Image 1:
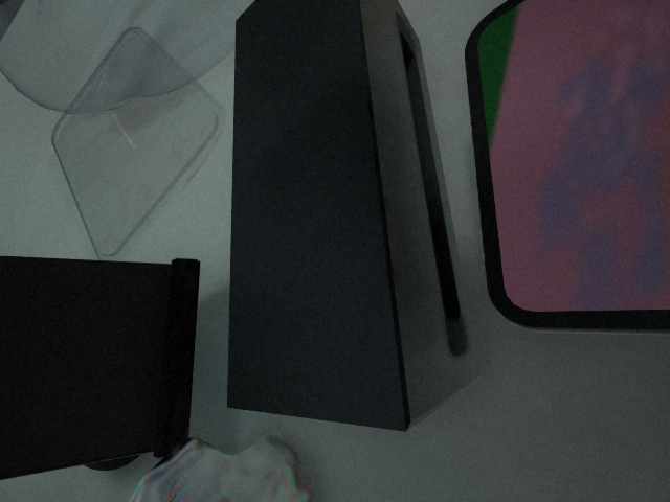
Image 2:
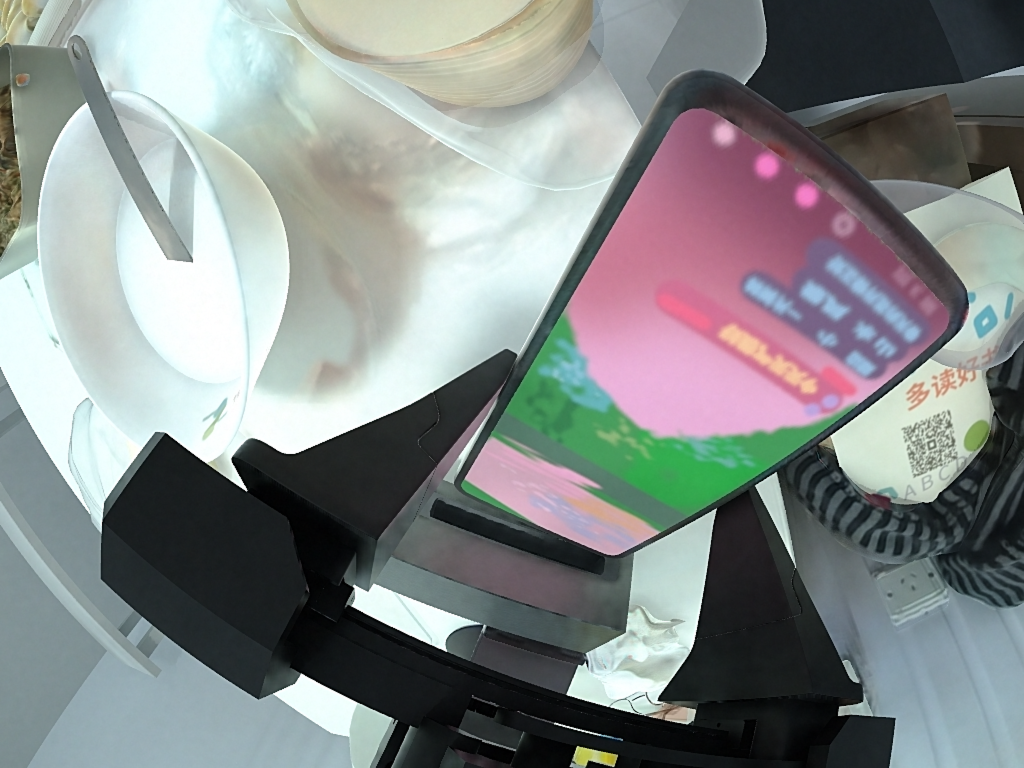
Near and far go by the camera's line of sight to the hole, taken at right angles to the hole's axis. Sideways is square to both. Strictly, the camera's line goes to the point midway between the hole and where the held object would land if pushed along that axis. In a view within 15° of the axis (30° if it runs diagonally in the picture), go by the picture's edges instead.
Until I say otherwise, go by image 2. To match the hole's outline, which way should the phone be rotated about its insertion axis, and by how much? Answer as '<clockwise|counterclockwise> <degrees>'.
counterclockwise 2.8

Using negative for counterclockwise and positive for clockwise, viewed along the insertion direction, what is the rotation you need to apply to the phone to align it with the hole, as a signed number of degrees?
-2.8°

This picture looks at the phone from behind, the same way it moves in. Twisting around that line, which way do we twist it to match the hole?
Counterclockwise.

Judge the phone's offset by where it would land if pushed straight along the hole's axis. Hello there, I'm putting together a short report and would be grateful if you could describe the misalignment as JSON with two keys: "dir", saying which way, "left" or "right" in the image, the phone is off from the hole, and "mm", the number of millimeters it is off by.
{"dir": "right", "mm": 2}

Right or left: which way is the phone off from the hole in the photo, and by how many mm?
Right, 2 mm

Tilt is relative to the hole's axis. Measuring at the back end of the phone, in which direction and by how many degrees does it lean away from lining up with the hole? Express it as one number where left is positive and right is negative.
-6.8°

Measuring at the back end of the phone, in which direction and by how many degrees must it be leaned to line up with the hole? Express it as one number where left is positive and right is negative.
+6.8°

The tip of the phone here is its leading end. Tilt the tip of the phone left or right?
Right

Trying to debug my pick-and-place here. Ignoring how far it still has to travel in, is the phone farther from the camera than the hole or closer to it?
Farther

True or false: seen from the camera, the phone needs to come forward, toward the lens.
True

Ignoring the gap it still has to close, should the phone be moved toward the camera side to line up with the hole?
Yes

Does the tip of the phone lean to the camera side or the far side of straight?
It leans to the far side, by 6.3°.
